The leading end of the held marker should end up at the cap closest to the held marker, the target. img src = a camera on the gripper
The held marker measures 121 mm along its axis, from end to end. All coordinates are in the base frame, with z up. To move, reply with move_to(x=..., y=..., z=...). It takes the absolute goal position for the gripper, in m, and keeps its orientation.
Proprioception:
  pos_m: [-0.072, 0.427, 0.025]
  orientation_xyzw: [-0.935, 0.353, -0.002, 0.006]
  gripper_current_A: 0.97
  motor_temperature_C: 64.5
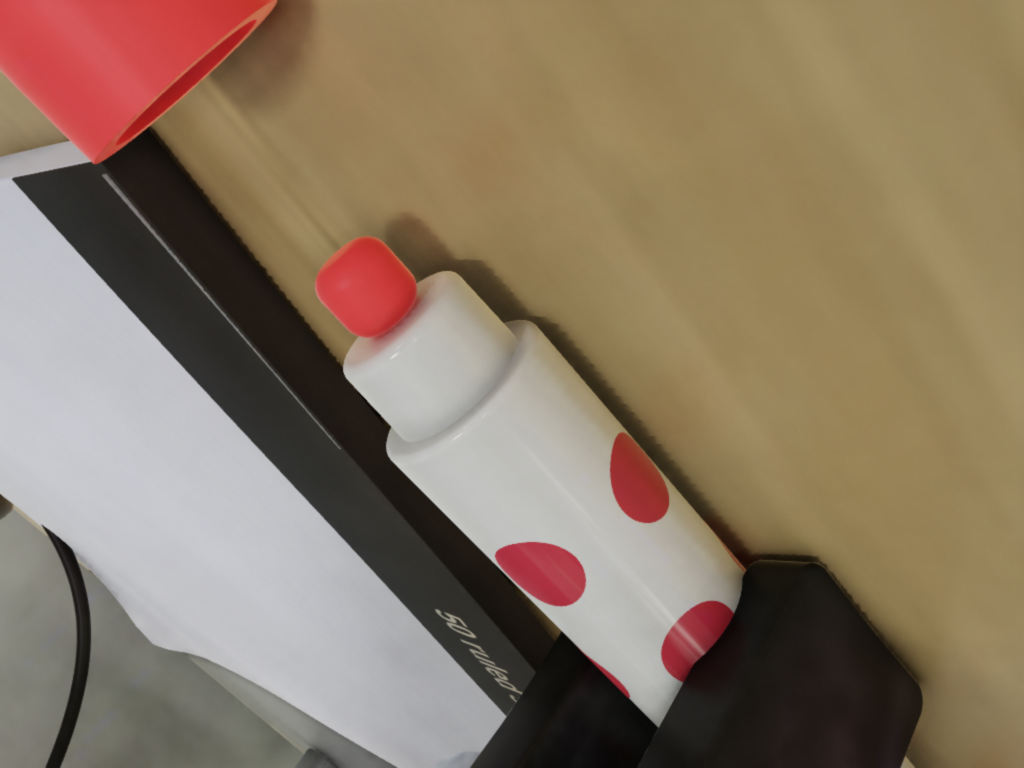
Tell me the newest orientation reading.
[-0.935, 0.353, -0.002, 0.006]
